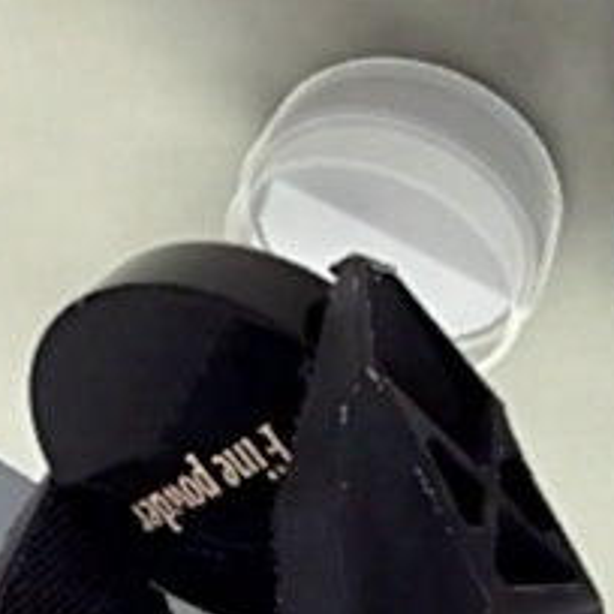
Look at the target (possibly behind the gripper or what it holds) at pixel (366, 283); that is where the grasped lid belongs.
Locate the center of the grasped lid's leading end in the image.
[248, 427]
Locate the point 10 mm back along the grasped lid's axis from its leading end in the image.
[210, 476]
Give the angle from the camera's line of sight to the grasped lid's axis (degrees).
47 degrees
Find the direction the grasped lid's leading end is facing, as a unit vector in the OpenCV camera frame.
[0.48, -0.37, 0.79]
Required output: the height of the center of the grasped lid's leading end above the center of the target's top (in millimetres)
33.0 mm
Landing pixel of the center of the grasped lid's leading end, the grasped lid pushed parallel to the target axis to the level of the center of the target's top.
[344, 249]
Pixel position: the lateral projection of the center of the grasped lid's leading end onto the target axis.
[278, 461]
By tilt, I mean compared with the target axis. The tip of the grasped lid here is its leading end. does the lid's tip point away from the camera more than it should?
yes
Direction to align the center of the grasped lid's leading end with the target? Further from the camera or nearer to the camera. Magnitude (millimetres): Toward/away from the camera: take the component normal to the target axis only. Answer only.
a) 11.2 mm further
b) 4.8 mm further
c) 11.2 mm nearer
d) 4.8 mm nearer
b
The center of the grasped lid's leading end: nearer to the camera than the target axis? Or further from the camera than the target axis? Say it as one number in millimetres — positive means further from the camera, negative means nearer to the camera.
-4.8
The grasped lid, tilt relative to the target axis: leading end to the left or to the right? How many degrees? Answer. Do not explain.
right, 6 degrees
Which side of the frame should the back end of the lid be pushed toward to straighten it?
Right
